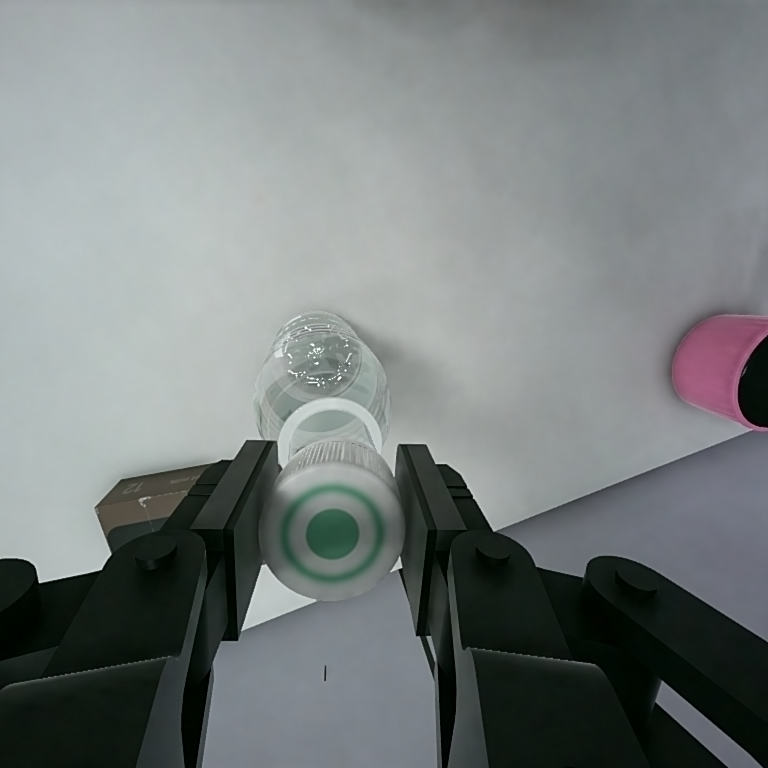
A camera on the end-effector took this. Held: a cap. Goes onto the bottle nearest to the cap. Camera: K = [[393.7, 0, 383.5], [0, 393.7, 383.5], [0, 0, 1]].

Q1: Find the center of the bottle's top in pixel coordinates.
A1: x=335, y=475
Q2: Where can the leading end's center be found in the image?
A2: x=337, y=496
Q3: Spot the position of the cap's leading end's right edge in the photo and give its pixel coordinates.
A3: x=396, y=486
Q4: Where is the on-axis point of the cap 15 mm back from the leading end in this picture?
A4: x=334, y=523
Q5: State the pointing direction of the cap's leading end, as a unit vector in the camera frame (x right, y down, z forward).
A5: [-0.08, -0.11, 0.99]
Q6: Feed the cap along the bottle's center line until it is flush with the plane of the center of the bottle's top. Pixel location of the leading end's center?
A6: x=334, y=482
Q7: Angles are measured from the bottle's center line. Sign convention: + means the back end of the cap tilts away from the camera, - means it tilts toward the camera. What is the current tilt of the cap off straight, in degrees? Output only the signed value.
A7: -10
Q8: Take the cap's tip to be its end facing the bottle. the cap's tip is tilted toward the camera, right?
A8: no
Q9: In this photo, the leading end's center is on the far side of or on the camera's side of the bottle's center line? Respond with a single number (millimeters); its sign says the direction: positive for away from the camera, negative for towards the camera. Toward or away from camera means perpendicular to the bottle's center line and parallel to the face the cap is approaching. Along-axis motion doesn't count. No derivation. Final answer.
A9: 2
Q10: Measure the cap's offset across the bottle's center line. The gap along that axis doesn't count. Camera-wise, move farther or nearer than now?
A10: Nearer
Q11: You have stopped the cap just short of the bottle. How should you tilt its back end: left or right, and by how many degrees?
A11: Right, 6°
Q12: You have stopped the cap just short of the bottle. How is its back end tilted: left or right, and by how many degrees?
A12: Left, 6°
